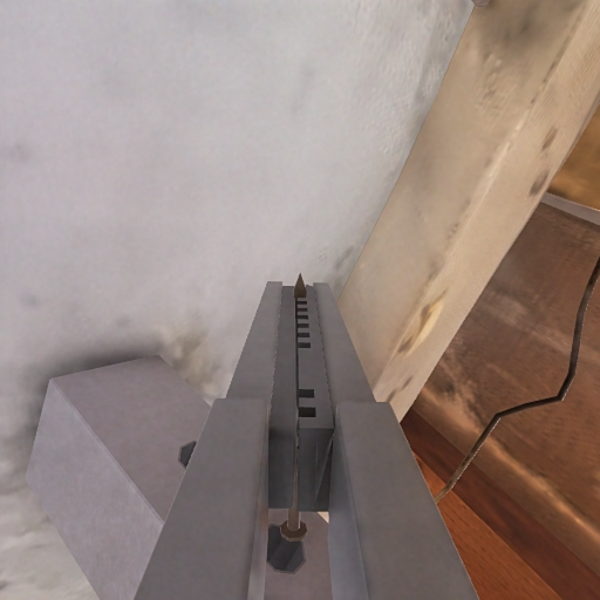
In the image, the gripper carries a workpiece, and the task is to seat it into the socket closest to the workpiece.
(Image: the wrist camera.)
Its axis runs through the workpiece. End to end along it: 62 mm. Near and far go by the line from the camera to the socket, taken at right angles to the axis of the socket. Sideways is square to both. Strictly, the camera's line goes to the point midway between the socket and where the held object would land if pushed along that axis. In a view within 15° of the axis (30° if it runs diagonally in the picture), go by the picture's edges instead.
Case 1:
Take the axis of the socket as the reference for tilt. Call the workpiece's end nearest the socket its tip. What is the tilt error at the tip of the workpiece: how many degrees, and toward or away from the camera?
2° toward the camera
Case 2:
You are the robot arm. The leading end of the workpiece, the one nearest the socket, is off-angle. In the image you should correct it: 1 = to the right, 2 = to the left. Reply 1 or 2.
2
